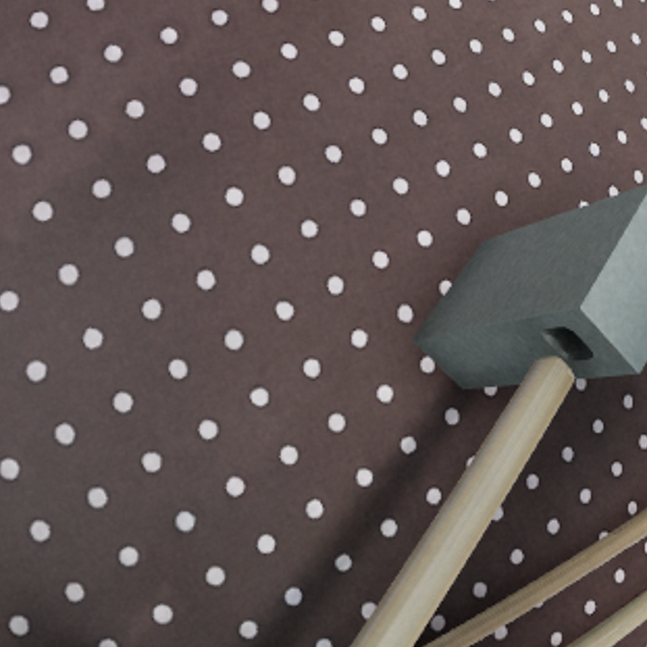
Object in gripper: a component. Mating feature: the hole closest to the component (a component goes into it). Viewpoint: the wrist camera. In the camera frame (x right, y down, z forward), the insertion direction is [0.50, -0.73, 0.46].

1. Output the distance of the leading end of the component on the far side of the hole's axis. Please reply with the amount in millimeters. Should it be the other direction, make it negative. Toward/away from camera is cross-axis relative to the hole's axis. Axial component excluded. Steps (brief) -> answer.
Leading end at (557, 365), hole at (567, 344)
Gap along the axis ≈ 2.8 mm
Pushed straight in, it lands at (565, 353)
Its miss has a component of 8.8 px away from the camera
Scale that way ≈ 2.78 px/mm
Offset = 8.8 / 2.78 = 3.2 mm
Answer: 3.2

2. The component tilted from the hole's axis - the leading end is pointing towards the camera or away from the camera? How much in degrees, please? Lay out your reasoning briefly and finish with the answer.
If it were straight, the component would be seen about 63° from end-on
It's seen about 56° from end-on
Its back end leans 63 - 56 = 7° towards the camera, so its leading end points away from the camera
Answer: 7° away
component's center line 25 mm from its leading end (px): (488, 479)
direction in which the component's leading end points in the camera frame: [0.49, -0.67, 0.56]
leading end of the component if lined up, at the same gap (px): (560, 356)
